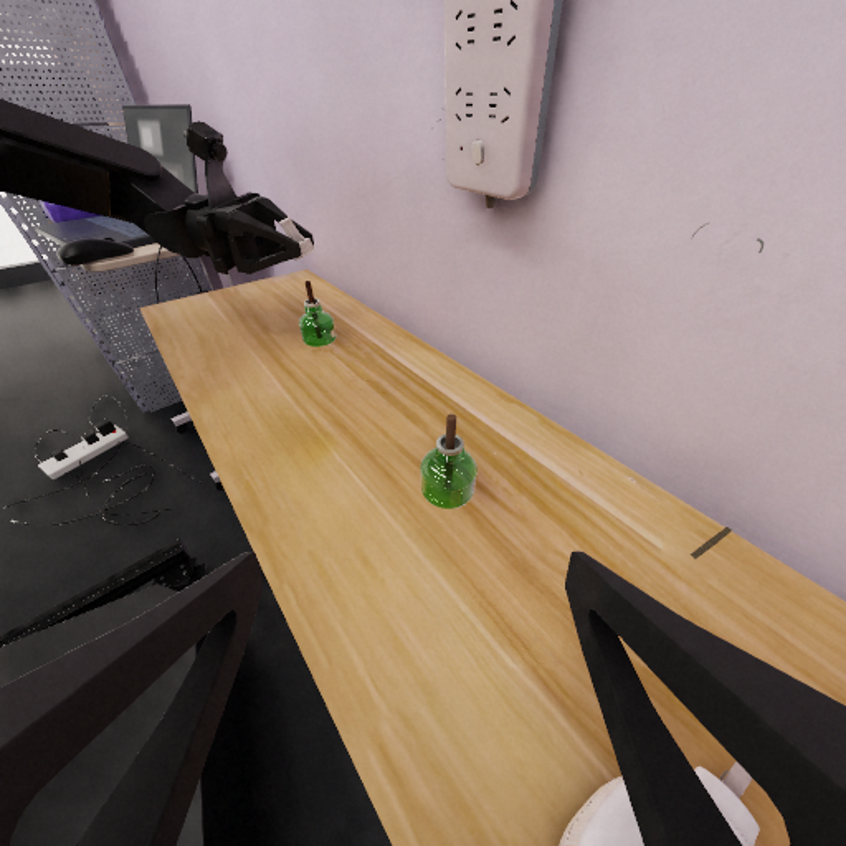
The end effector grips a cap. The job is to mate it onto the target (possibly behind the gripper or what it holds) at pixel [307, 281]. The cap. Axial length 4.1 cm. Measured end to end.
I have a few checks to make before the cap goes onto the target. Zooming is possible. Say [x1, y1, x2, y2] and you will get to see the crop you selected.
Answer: [220, 180, 390, 350]
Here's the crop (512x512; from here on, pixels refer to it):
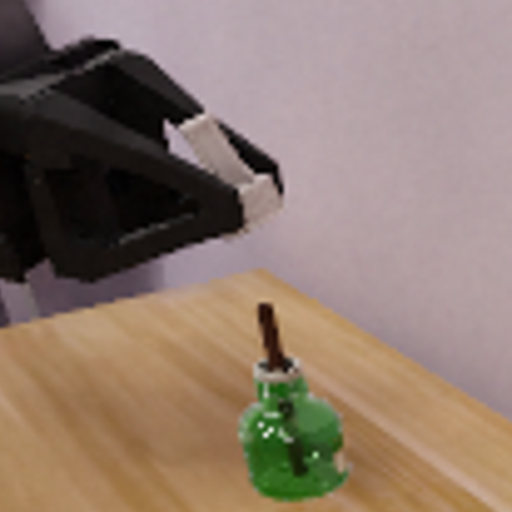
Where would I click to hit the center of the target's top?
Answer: x=264, y=305
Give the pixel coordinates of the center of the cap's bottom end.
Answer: x=256, y=223
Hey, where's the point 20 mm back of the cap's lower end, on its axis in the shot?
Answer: x=227, y=174
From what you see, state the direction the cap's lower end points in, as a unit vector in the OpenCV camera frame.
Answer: [0.39, 0.71, 0.58]
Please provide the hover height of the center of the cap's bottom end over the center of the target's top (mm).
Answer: 31.2
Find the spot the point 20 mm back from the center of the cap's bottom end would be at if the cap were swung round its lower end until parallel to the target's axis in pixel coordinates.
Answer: x=245, y=170
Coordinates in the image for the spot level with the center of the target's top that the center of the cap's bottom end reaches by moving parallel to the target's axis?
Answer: x=272, y=300
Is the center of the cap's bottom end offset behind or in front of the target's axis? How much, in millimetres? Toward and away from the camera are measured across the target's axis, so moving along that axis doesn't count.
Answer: Hard to tell from this view: somewhere between 15.0 mm in front and 10.0 mm behind. A closer look or another angle would help.
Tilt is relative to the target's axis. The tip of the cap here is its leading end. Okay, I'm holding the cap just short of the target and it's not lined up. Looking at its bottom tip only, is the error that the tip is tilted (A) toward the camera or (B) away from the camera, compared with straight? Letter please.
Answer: A
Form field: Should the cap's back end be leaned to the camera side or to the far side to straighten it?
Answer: The back end should be leaned 9° to the camera side.
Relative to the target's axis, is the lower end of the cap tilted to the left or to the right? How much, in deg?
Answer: 21 deg right
